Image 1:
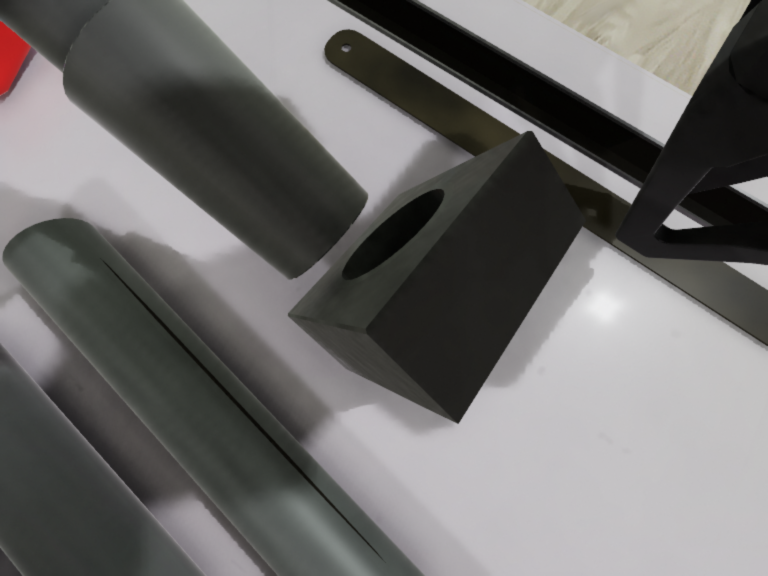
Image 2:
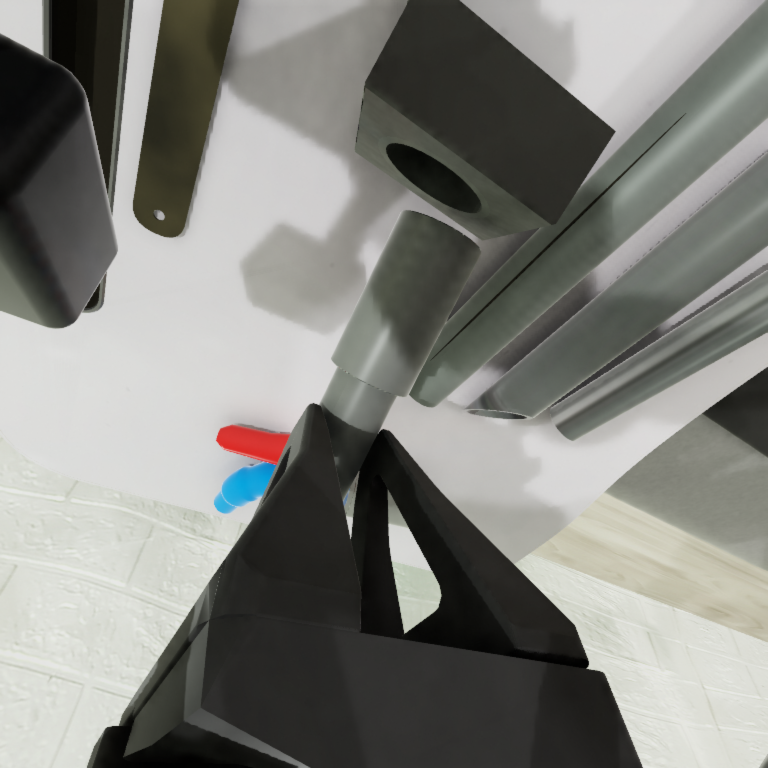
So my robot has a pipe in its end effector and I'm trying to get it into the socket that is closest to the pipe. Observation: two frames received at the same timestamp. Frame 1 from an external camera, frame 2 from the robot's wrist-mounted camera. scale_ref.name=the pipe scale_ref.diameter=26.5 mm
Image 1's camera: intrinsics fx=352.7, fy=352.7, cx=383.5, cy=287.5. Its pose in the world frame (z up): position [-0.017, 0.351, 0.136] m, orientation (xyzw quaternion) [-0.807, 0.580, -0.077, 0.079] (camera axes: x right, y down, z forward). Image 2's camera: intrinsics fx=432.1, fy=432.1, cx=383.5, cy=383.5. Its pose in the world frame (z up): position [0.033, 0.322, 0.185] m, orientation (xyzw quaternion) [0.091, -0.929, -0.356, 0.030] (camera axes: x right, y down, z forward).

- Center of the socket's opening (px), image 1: (390, 233)
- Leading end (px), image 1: (327, 235)
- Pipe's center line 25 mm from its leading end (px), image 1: (235, 151)
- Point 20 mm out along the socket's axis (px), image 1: (331, 164)
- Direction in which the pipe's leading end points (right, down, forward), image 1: [0.68, 0.63, 0.37]
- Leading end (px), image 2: (441, 233)
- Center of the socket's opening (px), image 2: (433, 180)
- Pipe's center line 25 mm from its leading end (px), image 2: (402, 310)
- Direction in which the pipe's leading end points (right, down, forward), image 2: [0.45, -0.88, -0.15]
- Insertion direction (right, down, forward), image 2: [0.52, -0.84, -0.16]
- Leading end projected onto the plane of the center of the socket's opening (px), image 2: (458, 204)
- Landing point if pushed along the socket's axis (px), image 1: (354, 265)
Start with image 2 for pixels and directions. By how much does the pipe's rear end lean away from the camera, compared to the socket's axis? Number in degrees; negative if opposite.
-1
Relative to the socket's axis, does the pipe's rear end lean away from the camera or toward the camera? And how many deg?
1° toward
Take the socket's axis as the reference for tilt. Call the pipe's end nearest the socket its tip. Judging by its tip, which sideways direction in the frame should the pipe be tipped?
Right
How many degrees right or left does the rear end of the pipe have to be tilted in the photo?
5° left.
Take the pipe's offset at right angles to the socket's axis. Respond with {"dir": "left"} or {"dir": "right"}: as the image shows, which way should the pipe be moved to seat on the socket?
{"dir": "left"}
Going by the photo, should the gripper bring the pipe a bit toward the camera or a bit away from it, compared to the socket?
A bit toward the camera, 6 mm.
